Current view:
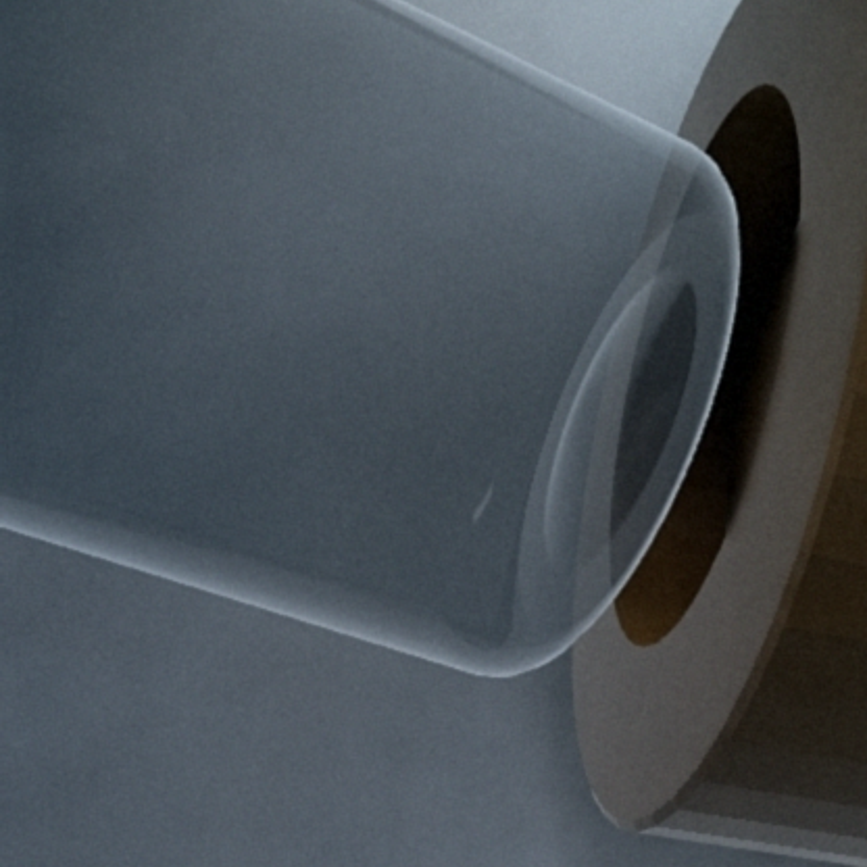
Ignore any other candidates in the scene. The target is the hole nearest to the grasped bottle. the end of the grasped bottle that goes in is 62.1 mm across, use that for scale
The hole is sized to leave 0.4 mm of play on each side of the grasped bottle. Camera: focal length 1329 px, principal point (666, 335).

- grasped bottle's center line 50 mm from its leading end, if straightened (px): (154, 314)
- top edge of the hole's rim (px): (753, 88)
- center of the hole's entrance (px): (691, 361)
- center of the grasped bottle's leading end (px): (615, 417)
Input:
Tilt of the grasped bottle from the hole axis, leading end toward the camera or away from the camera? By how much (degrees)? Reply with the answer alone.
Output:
away, 6.6 degrees
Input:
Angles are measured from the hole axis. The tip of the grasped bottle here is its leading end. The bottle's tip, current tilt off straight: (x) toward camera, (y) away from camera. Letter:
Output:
y
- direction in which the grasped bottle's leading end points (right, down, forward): [0.87, 0.37, 0.32]
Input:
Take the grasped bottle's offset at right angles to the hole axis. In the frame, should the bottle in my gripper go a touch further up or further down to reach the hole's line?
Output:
up
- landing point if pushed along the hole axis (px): (670, 429)
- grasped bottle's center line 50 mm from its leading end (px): (174, 240)
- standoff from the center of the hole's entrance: 6.4 mm
